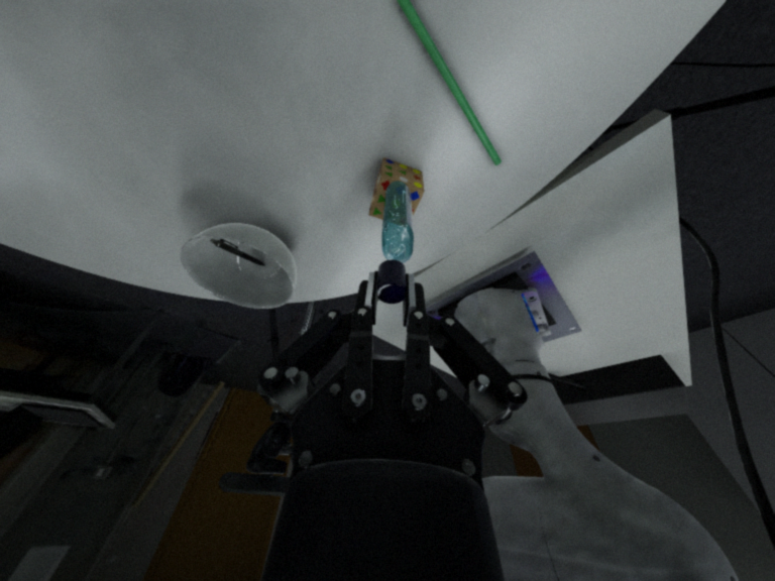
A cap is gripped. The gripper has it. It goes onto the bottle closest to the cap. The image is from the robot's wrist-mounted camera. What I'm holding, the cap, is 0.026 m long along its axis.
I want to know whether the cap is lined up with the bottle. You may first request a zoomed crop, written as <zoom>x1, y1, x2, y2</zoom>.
<zoom>340, 210, 450, 320</zoom>
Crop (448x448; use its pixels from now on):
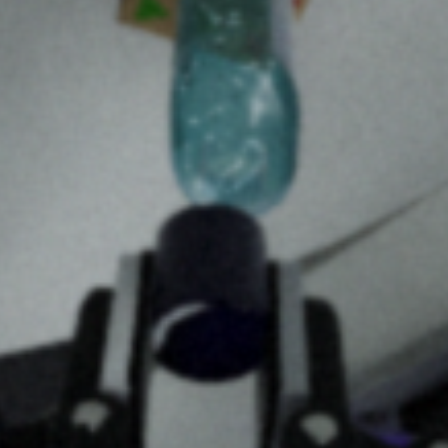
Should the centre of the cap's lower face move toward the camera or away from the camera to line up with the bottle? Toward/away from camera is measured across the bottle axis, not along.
Away
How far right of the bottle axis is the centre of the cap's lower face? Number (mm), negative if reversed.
-4
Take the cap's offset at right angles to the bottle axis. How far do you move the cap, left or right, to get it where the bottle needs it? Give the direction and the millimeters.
4 mm right
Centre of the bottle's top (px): [231, 151]
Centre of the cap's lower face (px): [211, 245]
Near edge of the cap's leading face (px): [211, 201]
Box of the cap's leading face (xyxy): [154, 202, 267, 285]
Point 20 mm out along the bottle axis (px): [231, 209]
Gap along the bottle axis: 39 mm
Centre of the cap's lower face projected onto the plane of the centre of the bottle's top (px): [213, 124]
